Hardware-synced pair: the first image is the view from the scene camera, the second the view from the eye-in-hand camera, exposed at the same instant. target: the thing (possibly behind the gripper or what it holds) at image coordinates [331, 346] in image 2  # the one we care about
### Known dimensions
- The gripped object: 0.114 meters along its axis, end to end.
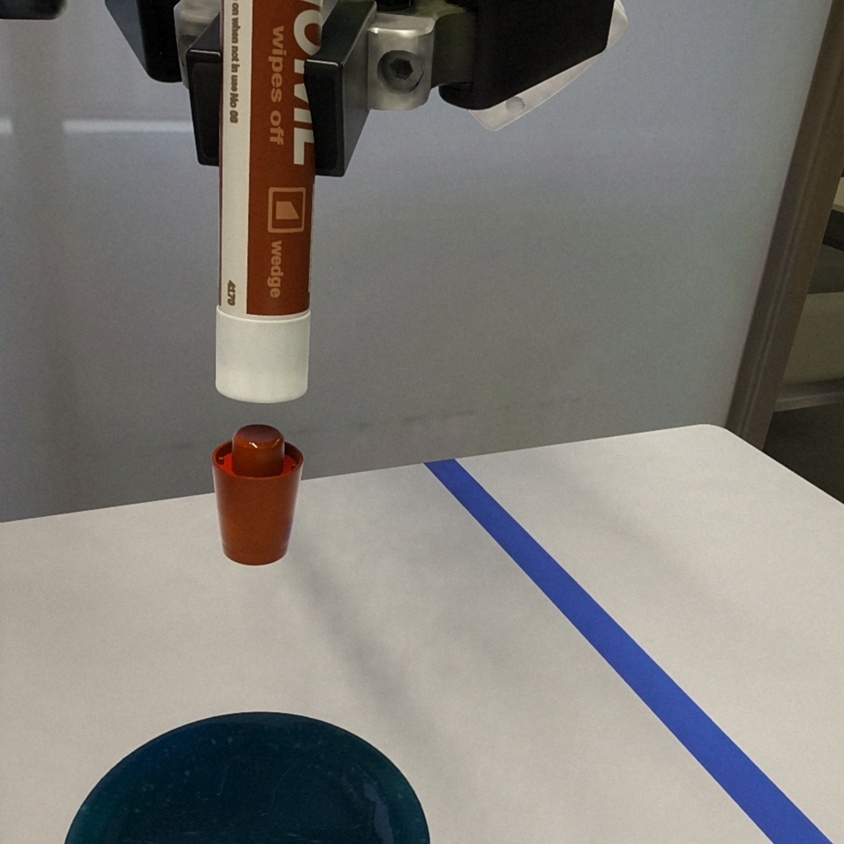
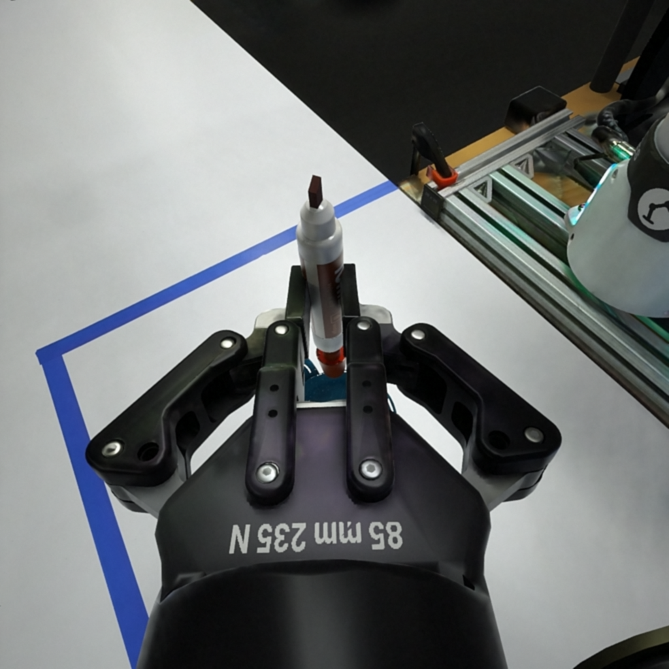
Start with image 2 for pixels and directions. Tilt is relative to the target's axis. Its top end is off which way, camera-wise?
Toward the camera.
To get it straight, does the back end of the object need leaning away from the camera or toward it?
Away from the camera
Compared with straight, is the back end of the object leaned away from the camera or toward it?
Toward the camera
